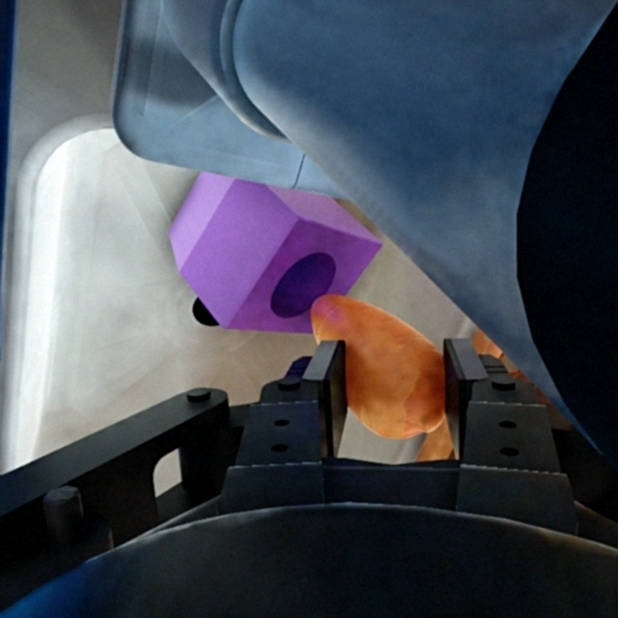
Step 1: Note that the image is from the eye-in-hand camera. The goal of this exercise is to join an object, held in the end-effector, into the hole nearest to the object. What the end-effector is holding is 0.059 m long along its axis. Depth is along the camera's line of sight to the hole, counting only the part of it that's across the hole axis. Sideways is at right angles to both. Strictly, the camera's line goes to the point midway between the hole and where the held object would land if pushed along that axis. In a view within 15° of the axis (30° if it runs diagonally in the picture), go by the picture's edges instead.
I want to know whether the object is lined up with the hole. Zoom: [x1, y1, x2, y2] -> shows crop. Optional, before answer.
[230, 160, 540, 470]
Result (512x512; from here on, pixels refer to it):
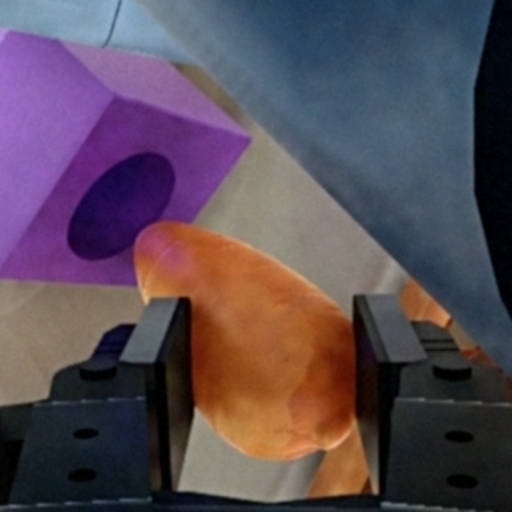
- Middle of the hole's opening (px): (123, 208)
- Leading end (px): (149, 232)
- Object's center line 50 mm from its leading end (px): (306, 399)
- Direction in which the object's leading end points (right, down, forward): [-0.53, -0.59, 0.61]
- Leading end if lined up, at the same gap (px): (128, 213)
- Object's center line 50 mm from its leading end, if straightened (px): (316, 409)
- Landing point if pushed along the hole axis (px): (144, 227)
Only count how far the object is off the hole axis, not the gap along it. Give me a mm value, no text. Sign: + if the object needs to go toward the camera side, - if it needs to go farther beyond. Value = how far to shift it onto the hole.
11.2
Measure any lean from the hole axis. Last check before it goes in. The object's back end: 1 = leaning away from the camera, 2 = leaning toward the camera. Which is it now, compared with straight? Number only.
2
